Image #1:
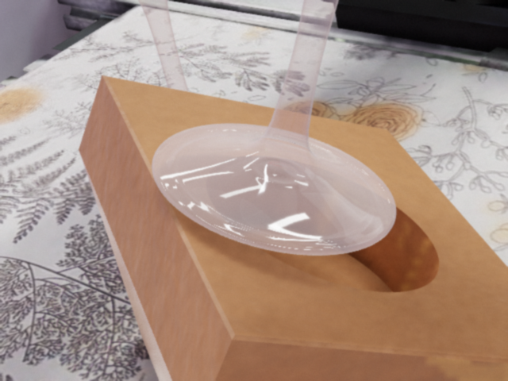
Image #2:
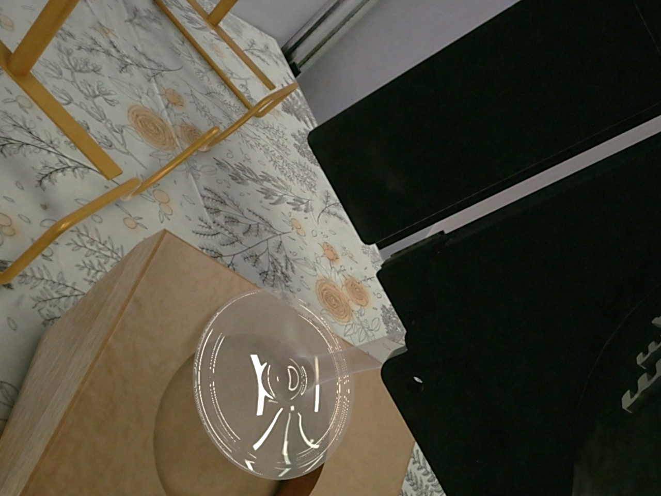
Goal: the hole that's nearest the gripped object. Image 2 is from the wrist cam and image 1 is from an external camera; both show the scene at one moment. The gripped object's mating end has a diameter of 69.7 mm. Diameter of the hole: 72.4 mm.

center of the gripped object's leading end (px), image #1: (274, 188)
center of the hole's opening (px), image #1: (323, 219)
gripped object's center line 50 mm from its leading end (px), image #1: (316, 22)
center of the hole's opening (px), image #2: (248, 432)
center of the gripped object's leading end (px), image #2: (277, 380)
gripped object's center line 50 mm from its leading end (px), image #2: (363, 357)
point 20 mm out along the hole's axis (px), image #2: (275, 434)
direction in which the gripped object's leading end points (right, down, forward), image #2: [-0.60, 0.29, 0.74]
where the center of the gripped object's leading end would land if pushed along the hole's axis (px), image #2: (267, 380)
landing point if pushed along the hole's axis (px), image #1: (264, 212)

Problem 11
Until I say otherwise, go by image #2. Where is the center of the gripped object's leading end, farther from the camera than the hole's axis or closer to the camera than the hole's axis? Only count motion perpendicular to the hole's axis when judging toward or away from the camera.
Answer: farther

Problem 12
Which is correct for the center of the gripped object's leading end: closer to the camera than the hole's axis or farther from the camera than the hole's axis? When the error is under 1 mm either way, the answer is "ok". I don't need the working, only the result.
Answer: farther

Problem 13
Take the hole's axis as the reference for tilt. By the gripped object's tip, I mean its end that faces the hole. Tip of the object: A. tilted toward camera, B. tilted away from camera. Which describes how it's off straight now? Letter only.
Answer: A

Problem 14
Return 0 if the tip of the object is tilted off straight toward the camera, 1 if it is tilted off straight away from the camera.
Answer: 0

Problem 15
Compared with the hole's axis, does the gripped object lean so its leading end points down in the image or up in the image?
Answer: down

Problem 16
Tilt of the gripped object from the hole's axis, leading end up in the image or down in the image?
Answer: down

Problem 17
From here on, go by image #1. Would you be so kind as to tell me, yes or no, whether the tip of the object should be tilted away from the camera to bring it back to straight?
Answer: No

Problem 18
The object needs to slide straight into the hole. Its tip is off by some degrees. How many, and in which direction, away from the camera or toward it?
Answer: 4 degrees, away from the camera.
